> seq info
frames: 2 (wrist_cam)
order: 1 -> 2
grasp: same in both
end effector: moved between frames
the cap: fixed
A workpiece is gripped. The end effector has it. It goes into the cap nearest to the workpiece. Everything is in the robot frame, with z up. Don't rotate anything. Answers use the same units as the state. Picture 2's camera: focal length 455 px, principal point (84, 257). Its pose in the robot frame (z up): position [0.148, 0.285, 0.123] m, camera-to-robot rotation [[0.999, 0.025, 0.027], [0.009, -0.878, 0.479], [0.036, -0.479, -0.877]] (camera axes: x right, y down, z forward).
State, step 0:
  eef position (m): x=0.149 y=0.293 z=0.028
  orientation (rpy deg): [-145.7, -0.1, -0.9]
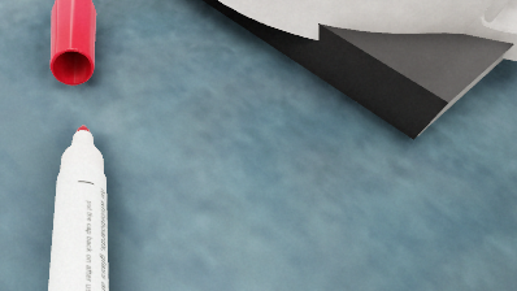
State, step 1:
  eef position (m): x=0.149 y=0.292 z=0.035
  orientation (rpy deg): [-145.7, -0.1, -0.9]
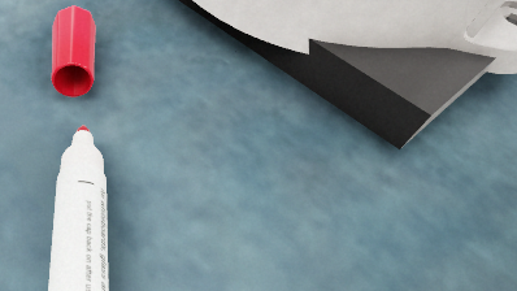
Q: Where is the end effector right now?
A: x=0.149 y=0.292 z=0.035

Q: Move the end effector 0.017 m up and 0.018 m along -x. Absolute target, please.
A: x=0.131 y=0.292 z=0.052
